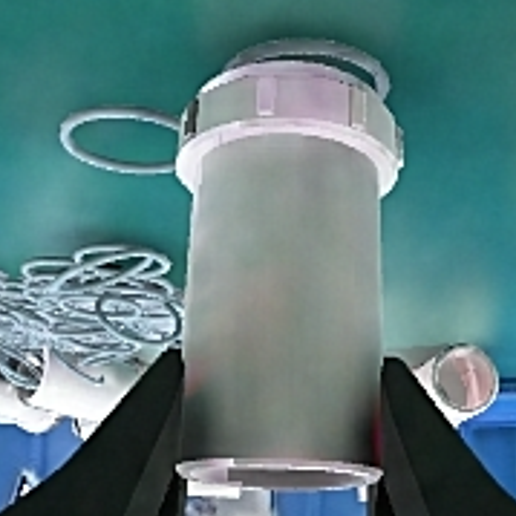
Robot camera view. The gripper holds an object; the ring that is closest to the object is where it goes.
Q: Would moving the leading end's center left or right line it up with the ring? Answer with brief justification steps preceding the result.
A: Leading end at (289, 111), ring at (303, 91)
Gap along the axis ≈ 3.2 mm
Pushed straight on, it lands at (289, 91)
Its miss has a component of 14.2 px left
Scale that way ≈ 7.07 px/mm
Offset = 14.2 / 7.07 = 2.0 mm
=> right
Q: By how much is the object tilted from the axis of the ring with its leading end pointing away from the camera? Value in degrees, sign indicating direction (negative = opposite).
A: 4
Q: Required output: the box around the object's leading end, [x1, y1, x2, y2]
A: [193, 57, 383, 156]
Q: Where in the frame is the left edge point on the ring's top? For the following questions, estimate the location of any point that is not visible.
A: (217, 89)
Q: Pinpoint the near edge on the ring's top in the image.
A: (305, 47)
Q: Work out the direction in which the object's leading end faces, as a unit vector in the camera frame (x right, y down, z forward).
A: [0.02, -0.85, 0.52]
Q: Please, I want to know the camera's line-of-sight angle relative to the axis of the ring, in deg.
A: 62 degrees
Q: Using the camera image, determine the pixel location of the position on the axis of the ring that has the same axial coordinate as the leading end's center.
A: (303, 111)
